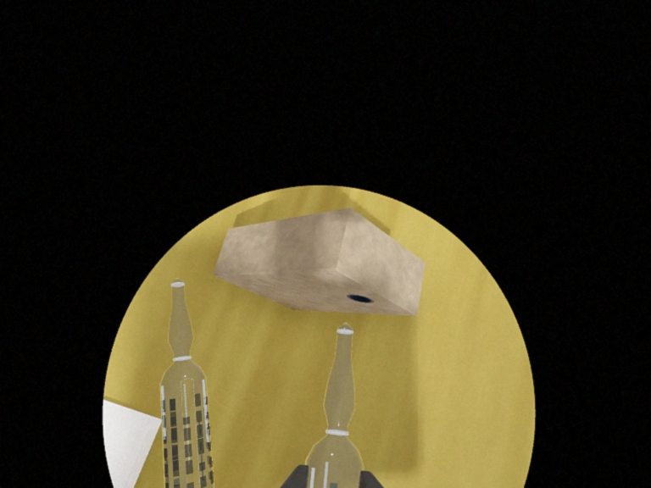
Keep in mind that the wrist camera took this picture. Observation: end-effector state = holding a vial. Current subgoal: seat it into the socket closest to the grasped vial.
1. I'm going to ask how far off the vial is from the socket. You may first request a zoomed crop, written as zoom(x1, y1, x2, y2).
zoom(230, 240, 410, 420)
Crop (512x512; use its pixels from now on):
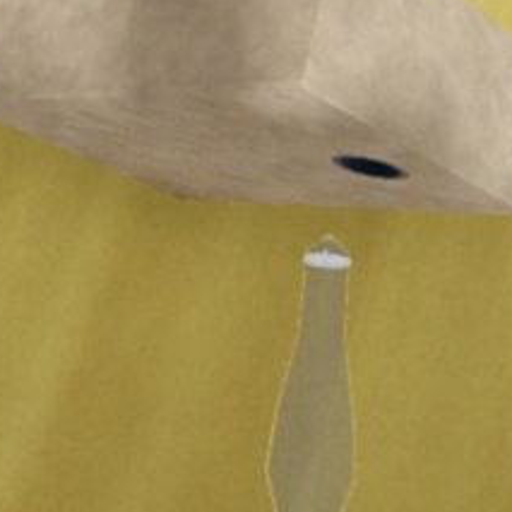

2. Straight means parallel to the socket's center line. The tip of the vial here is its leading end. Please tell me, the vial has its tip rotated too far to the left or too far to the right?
Too far to the left.

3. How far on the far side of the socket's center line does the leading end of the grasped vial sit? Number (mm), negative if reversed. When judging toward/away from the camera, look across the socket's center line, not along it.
0

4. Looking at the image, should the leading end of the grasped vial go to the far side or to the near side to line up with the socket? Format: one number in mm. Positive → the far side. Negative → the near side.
0
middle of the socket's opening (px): (369, 167)
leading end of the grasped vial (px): (329, 233)
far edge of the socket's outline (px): (367, 174)
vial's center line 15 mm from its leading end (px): (318, 373)
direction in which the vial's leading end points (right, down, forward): [0.09, -0.94, 0.33]
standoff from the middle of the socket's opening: 8 mm
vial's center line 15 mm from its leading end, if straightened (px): (299, 370)
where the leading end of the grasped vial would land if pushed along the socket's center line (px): (344, 163)
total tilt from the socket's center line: 8°
